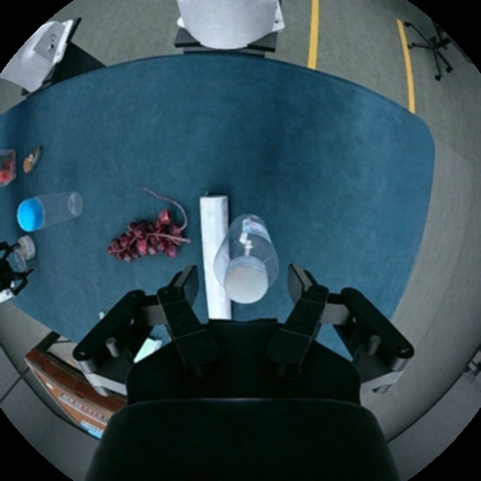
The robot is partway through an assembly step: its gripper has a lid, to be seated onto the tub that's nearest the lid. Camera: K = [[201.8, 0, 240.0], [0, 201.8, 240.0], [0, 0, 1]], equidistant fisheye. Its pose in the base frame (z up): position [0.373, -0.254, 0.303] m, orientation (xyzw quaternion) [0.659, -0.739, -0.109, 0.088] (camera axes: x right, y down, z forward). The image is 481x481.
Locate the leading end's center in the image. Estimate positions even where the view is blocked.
[22, 258]

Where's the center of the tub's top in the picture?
[21, 249]

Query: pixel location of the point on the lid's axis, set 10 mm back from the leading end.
[20, 260]

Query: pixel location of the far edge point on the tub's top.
[18, 251]

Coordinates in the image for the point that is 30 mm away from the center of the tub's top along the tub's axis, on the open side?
[13, 253]

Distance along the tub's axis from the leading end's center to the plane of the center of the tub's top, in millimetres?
Can't tell exactly from this far: probably 0 to 59 mm. A closer look would help.

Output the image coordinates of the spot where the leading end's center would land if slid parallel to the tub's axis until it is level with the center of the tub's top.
[24, 257]

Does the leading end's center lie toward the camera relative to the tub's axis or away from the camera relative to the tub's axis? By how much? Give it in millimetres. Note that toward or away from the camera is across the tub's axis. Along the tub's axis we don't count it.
Can't tell exactly from this view: somewhere between 9.0 mm toward and 21.0 mm away. I'd look again from closer, or from another side.

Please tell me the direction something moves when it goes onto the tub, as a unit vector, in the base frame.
[0.00, 0.00, -1.00]

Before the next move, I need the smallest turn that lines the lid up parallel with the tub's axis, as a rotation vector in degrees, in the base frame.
[2, 6, 0]

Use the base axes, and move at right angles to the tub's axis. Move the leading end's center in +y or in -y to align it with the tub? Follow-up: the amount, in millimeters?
Hard to tell from this view: somewhere between 4.0 mm -y and 26.0 mm +y. I'd look again from closer, or from another side.

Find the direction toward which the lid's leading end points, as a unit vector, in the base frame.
[0.11, -0.03, -0.99]

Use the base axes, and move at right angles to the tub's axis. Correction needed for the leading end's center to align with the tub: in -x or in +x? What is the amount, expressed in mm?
Hard to tell from this view: probably between 19.0 mm +x and 30.0 mm +x. I'd look again from closer, or from another side.
